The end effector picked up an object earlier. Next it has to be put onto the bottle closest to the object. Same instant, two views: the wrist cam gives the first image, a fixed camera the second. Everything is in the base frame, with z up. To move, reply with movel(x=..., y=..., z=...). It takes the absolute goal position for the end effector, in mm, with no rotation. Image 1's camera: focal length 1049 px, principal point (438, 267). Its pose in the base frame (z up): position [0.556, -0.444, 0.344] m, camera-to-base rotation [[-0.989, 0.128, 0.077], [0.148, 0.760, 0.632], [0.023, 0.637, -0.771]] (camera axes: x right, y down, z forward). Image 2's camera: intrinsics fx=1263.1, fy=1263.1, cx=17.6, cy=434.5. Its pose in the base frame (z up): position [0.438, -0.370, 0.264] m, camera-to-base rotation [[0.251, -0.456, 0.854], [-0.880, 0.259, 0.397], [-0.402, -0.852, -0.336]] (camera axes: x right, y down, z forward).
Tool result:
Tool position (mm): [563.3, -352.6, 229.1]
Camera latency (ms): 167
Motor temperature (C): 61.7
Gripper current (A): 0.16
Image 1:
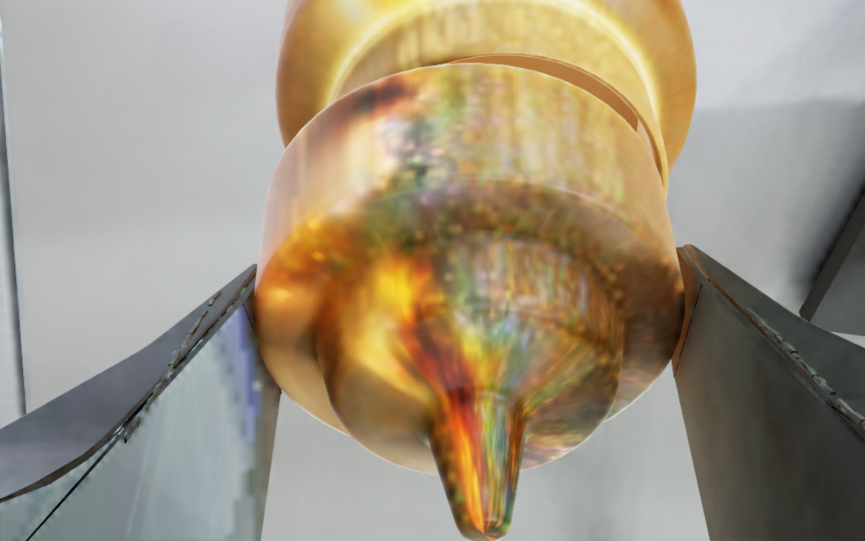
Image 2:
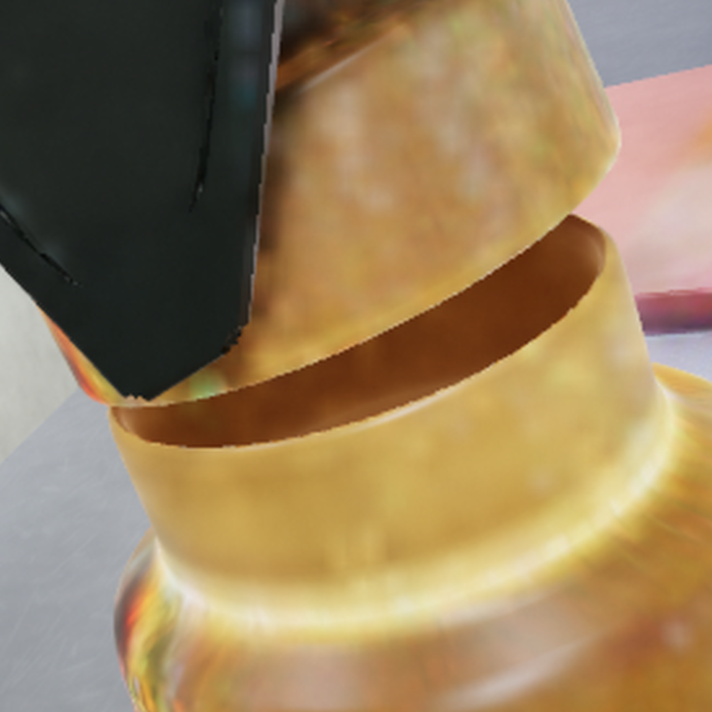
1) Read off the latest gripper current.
0.16 A
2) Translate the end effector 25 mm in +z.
movel(x=563.3, y=-352.6, z=254.1)
